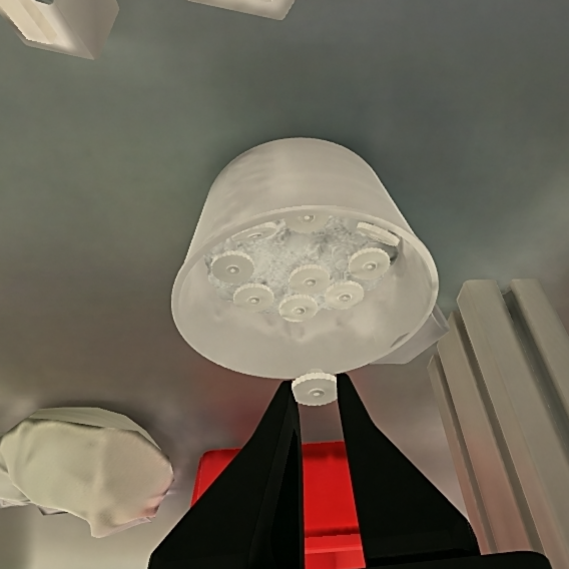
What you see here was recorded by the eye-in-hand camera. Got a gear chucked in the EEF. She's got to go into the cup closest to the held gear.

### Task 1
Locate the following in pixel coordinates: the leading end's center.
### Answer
(314, 372)
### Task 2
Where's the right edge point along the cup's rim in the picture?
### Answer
(431, 294)
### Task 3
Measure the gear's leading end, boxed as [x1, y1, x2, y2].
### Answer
[306, 368, 323, 377]
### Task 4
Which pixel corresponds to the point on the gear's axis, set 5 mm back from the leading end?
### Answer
(315, 386)
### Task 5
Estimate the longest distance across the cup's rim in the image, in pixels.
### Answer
253
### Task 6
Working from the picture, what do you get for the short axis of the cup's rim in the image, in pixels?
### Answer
158
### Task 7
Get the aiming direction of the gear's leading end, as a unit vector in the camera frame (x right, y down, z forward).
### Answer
[-0.06, -0.73, 0.68]
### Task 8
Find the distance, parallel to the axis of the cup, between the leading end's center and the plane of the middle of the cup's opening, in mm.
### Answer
28.3 mm
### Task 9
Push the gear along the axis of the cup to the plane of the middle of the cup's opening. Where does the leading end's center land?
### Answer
(306, 302)
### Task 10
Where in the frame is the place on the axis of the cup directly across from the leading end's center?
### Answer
(315, 378)
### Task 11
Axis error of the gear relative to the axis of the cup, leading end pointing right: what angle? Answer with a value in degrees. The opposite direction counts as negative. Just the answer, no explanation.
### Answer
1.9
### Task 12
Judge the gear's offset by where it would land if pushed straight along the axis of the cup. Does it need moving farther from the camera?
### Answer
Yes.
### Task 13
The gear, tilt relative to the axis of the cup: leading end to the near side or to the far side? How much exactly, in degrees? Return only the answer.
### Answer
1.3° to the far side
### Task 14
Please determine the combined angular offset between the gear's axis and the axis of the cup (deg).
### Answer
2.3
